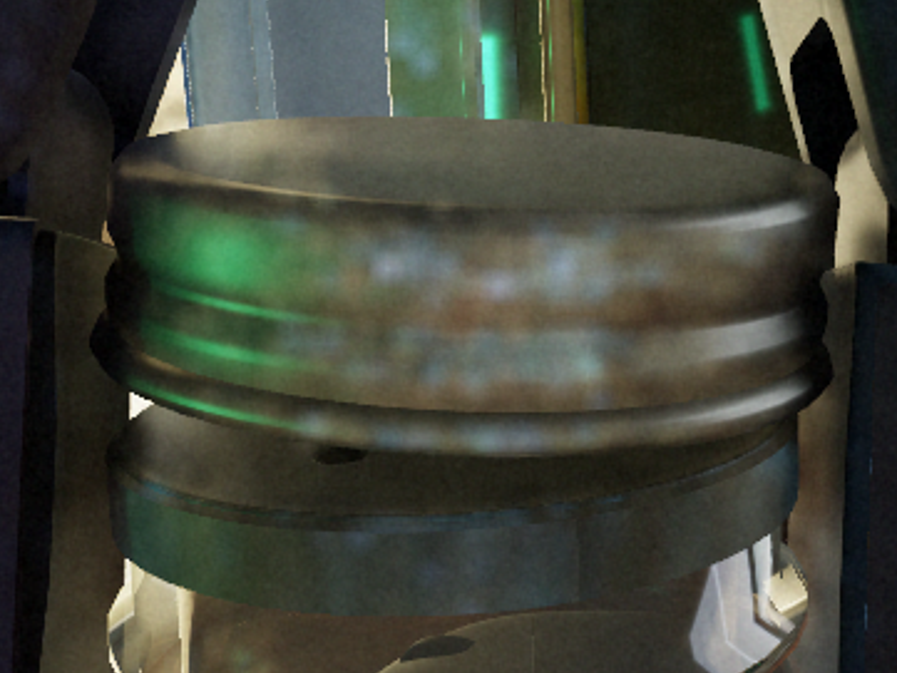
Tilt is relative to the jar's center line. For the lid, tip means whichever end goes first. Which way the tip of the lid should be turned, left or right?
It should be turned to the right.

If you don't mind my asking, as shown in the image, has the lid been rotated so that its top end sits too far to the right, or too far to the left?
Its top end sits 4.7° too far to the right.

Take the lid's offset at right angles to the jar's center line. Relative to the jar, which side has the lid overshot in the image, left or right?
Right

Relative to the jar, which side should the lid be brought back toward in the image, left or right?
Left

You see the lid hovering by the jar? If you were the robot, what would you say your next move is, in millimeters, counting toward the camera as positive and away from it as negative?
+4.5 mm

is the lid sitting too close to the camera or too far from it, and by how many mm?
too far from the camera, 4.5 mm

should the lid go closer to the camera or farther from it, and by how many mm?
closer to the camera, 4.5 mm
